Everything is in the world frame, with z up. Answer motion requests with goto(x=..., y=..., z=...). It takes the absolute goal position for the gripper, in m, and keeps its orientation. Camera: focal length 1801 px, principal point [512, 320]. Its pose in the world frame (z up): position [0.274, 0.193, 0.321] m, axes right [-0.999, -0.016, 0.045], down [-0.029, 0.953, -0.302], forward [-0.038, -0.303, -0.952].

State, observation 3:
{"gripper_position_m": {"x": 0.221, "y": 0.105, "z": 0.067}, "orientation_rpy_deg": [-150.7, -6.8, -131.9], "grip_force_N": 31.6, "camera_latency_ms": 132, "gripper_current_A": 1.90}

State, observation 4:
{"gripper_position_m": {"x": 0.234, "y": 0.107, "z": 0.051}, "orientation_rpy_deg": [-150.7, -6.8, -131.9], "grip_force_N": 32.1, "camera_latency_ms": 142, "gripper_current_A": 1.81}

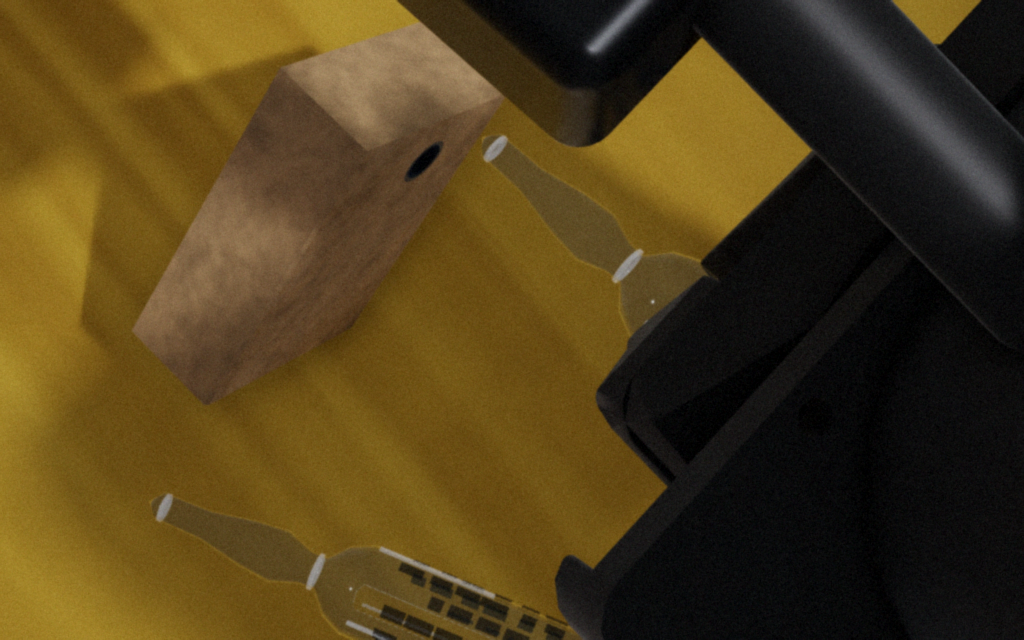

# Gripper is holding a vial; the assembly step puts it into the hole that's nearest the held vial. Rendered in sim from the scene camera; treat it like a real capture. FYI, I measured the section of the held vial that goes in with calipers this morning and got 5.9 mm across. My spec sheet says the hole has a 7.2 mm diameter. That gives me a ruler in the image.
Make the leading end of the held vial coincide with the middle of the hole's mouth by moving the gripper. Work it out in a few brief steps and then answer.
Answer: Now at {"x": 0.234, "y": 0.107, "z": 0.051}
Move by {"x": 0.009, "y": 0.004, "z": -0.002}
x: 0.234 + 0.009 = 0.243
y: 0.107 + 0.004 = 0.111
z: 0.051 - 0.002 = 0.049
Answer: goto(x=0.243, y=0.111, z=0.049)
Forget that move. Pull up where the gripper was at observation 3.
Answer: {"x": 0.221, "y": 0.105, "z": 0.067}
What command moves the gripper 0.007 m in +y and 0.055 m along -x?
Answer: goto(x=0.179, y=0.114, z=0.051)
